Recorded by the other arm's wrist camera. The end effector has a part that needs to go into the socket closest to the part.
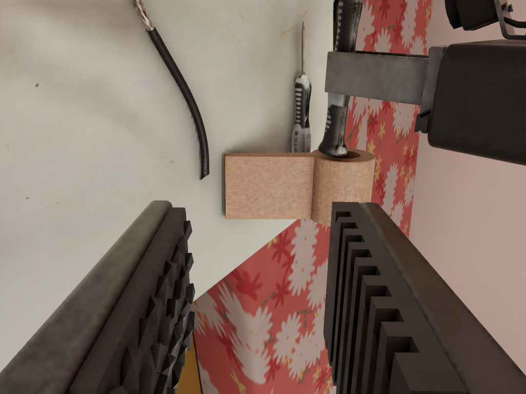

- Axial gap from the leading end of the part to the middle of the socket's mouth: 4 mm
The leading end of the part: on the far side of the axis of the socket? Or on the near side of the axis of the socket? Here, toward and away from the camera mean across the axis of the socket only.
Near side
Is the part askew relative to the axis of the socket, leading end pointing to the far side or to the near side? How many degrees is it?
Far side, 3°
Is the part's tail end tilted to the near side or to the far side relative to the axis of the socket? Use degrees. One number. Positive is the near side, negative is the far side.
3
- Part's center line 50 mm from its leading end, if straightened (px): (338, 75)
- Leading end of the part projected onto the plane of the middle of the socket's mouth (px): (331, 158)
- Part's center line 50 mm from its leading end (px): (341, 75)
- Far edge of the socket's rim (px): (343, 150)
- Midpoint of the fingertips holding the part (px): (337, 70)
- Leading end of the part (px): (332, 152)
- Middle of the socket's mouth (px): (343, 154)
